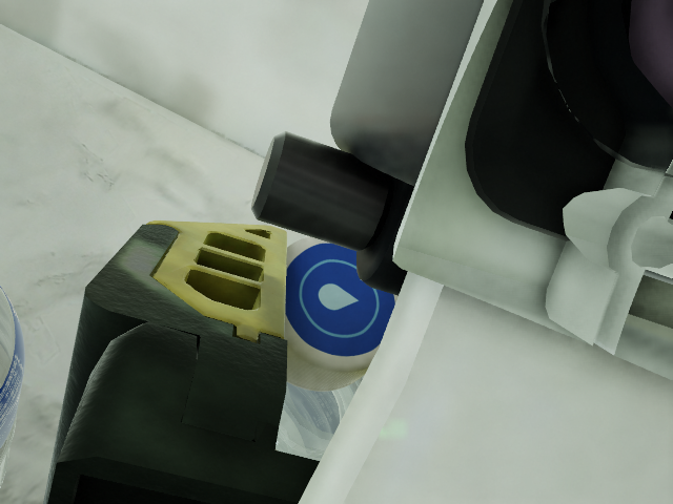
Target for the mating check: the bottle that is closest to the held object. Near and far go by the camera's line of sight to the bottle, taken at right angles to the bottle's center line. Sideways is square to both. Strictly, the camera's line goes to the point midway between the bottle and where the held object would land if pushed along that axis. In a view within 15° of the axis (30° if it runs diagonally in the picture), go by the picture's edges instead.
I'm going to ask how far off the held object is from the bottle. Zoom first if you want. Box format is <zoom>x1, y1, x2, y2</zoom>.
<zoom>110, 104, 510, 504</zoom>
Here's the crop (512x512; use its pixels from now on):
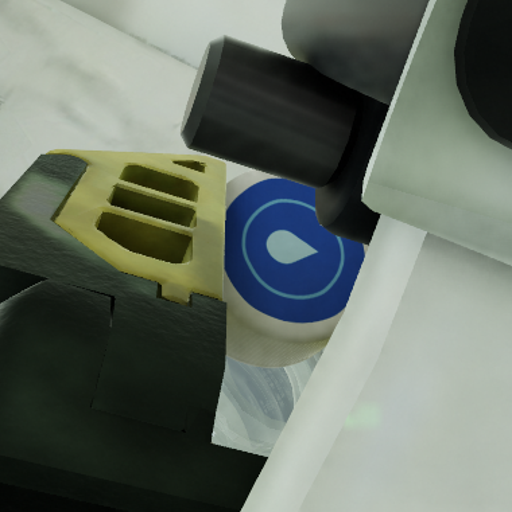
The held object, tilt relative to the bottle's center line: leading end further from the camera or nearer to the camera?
further
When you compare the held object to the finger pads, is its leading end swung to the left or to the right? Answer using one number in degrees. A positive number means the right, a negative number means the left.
-1
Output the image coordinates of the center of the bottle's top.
[288, 357]
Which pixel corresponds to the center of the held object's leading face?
[263, 279]
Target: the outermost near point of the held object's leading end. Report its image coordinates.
[198, 334]
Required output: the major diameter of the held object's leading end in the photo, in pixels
178 px
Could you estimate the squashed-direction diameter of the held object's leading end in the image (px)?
159 px
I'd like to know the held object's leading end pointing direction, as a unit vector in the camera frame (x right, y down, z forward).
[-0.34, 0.42, 0.84]
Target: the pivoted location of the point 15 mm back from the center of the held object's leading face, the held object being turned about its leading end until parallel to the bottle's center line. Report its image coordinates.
[301, 242]
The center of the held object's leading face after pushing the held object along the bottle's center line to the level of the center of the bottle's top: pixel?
[255, 287]
